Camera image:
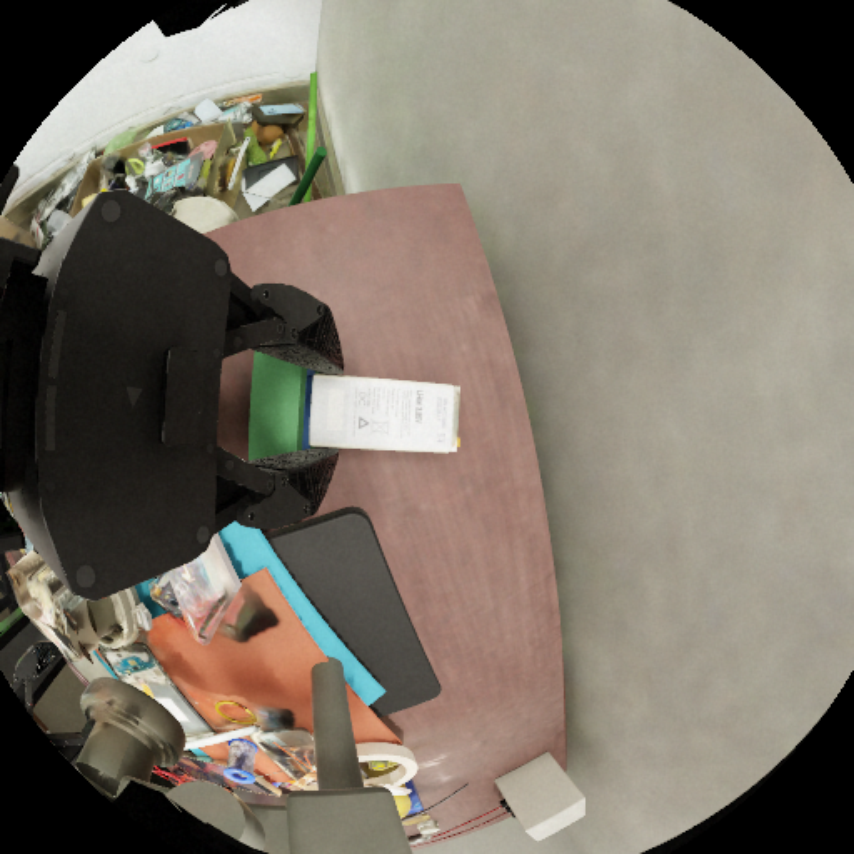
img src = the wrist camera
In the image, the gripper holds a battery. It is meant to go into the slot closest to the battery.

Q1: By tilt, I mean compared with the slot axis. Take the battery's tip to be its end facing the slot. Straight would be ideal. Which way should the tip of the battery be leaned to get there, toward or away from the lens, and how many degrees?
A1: Away from the lens, 19°
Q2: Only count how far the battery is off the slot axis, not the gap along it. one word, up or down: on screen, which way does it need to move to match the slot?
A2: down
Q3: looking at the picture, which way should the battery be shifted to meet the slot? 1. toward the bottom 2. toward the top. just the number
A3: 1
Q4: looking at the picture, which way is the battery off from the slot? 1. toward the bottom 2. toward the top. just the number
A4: 2
